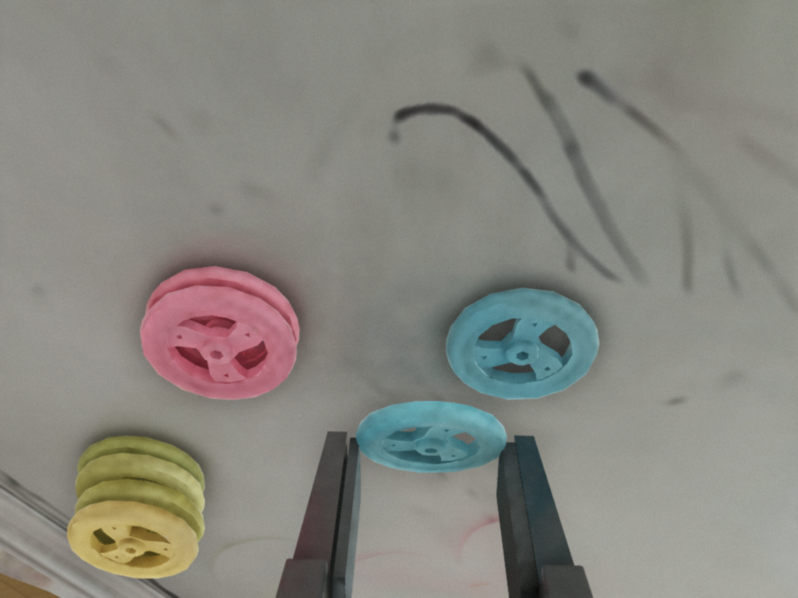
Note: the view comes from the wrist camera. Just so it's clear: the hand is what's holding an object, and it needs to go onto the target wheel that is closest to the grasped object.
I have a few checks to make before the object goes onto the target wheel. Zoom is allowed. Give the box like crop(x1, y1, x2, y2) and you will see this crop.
crop(200, 118, 680, 598)
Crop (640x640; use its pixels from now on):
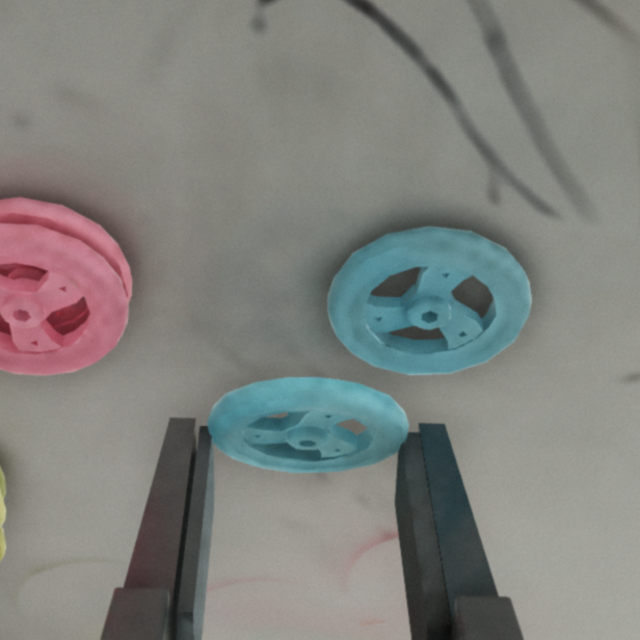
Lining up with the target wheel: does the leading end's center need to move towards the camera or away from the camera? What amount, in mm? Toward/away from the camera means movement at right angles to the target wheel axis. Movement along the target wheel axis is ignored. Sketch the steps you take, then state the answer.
Leading end at (307, 412), target wheel at (429, 316)
Gap along the axis ≈ 7.9 mm
Pushed straight on, it lands at (308, 373)
Its miss has a component of 52.8 px away from the camera
Scale that way ≈ 4.22 px/mm
Offset = 52.8 / 4.22 = 12.5 mm
So: 12.5 mm towards
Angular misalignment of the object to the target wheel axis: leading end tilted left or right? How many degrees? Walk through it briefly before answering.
Leading end at (307, 412)
10 mm back along its center line: (307, 475)
If it were straight, that would be at (307, 467)
The difference has a component of 1.0 px left
At about 6.72 px/mm, that's 1.0 / 6.72 = 0.1 mm
Its back end leans asin(0.1 / 10) = 1° that way, so its leading end points right
So: 1 degree right
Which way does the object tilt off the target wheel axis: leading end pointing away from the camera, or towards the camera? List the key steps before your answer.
Leading end at (307, 412)
10 mm back along its center line: (307, 475)
If it were straight, that would be at (307, 467)
The difference has a component of 9.5 px away from the camera
At about 3.9 px/mm, that's 9.5 / 3.9 = 2.4 mm
Its back end leans asin(2.4 / 10) = 14° that way, so its leading end points towards the camera
So: Towards
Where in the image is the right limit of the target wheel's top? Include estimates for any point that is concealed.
(530, 314)
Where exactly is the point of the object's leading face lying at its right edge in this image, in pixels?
(406, 412)
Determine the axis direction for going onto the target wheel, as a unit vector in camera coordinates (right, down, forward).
[0.04, -0.70, 0.71]
